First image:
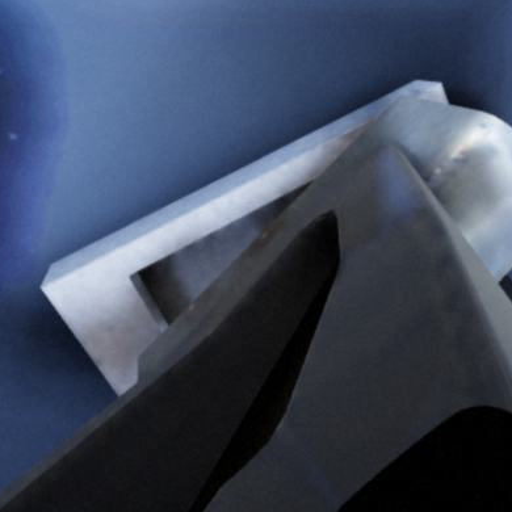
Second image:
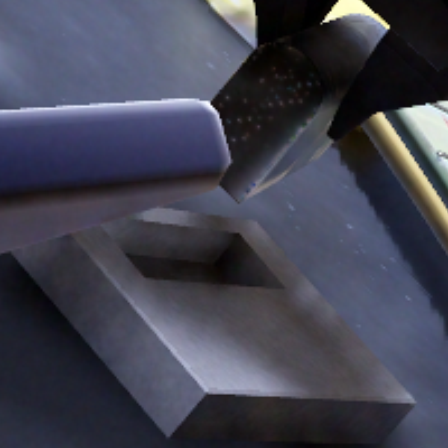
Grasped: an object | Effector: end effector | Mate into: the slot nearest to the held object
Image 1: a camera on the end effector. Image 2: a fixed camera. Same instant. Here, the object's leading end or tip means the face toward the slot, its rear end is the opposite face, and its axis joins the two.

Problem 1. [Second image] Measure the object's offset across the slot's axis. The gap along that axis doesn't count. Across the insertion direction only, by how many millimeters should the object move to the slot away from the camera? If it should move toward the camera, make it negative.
-3.3 mm
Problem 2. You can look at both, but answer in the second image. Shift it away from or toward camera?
Toward
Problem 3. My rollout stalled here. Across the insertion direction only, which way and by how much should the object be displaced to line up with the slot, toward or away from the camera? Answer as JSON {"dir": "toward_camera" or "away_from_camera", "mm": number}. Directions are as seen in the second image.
{"dir": "toward_camera", "mm": 3.3}
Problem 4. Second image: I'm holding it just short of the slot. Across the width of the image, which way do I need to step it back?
To the right.
